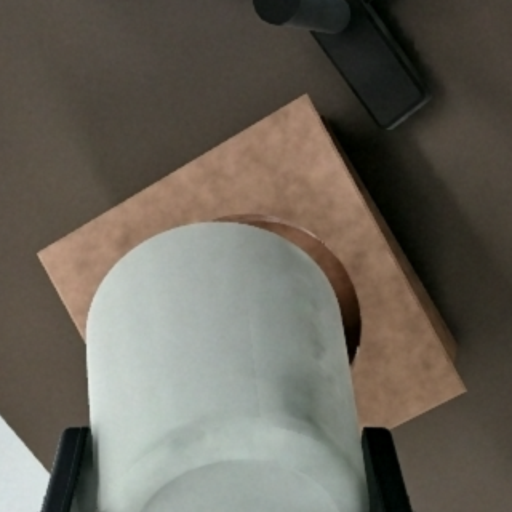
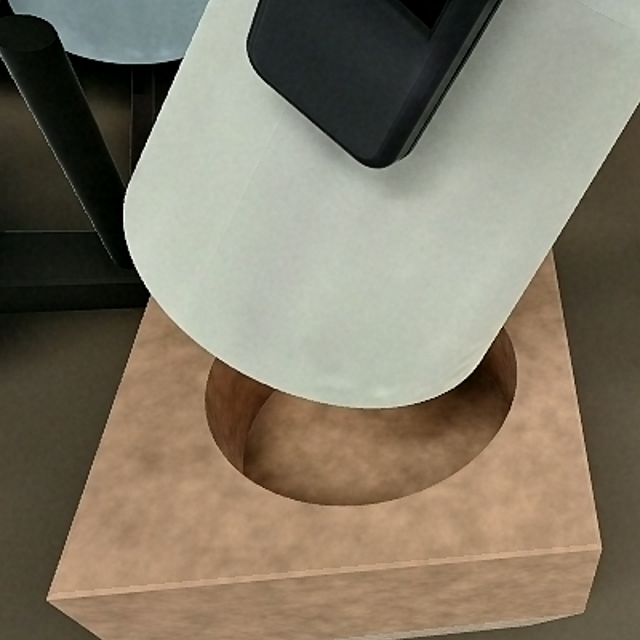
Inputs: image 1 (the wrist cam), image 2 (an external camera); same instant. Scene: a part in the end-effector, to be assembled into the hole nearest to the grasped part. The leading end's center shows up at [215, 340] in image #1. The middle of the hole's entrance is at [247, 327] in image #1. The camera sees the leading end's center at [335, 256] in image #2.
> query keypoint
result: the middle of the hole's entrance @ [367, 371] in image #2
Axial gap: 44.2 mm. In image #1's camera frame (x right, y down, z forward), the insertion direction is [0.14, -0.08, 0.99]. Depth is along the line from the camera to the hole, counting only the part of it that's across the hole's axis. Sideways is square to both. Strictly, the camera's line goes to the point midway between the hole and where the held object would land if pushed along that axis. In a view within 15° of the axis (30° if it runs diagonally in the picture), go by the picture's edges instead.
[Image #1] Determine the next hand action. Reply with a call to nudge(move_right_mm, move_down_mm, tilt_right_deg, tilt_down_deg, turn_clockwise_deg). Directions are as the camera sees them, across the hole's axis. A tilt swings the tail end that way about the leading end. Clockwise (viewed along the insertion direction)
nudge(3.4, -1.5, -12, -26, 0)
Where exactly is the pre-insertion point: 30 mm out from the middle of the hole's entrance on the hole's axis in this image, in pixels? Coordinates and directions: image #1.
[234, 332]
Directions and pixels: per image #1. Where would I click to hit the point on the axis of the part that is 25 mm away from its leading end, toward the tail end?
[220, 387]
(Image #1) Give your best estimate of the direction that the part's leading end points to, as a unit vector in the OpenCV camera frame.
[-0.09, -0.51, 0.85]
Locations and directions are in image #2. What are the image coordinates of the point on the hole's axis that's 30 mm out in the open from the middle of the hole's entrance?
[348, 291]
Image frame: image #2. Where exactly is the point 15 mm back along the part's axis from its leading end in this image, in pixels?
[361, 208]
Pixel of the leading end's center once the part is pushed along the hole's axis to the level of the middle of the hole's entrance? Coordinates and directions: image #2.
[365, 382]
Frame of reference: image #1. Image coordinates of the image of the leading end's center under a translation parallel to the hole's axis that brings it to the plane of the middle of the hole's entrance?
[237, 331]
